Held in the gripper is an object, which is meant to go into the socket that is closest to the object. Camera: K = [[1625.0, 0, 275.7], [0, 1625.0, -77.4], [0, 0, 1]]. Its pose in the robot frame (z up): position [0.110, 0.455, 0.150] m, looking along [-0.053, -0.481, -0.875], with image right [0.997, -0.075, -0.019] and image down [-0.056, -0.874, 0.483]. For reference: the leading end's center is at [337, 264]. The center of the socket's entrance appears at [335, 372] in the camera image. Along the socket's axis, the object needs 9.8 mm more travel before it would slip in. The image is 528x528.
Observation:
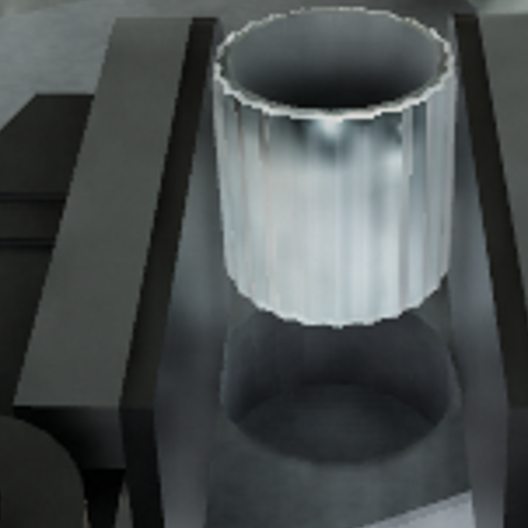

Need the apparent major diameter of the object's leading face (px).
226 px
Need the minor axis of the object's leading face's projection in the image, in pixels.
131 px
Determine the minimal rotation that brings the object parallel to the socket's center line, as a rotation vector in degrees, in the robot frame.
[6, 0, -1]
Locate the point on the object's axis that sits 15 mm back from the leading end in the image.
[333, 68]
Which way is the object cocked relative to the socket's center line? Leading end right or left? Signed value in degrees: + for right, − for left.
1
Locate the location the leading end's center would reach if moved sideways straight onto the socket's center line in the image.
[335, 265]
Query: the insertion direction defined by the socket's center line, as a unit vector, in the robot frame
[-0.06, -1.00, 0.00]
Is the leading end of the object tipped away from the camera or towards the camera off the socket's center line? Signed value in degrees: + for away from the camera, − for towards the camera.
-6
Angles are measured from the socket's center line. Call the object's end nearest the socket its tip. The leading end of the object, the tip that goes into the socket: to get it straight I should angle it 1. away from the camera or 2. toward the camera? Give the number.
1
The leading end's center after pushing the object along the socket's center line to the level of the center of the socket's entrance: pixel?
[337, 371]
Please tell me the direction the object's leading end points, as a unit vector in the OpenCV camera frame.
[0.03, 0.92, 0.39]
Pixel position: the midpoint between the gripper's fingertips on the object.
[335, 189]
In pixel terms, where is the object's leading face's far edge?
[337, 203]
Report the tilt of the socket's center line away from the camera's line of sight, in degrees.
46°
